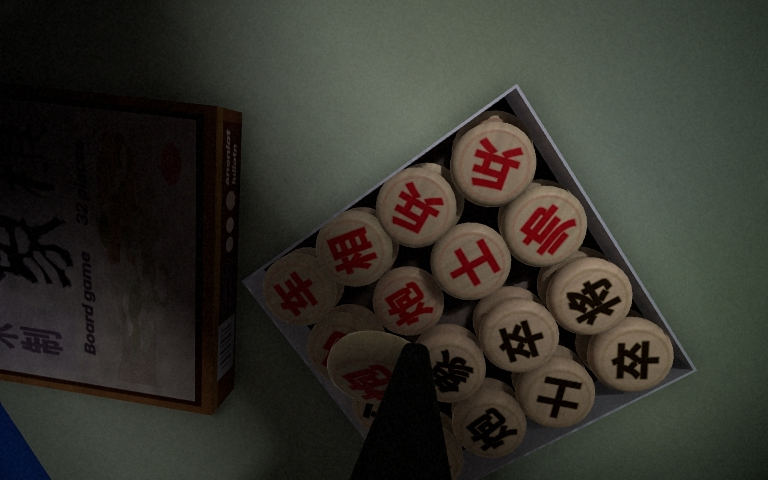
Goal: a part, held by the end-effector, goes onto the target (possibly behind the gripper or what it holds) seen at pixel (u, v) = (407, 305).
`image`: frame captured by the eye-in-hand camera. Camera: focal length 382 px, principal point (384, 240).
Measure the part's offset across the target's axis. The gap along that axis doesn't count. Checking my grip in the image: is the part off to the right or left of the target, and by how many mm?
Left, 6 mm

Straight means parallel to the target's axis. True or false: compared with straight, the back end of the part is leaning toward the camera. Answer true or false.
false
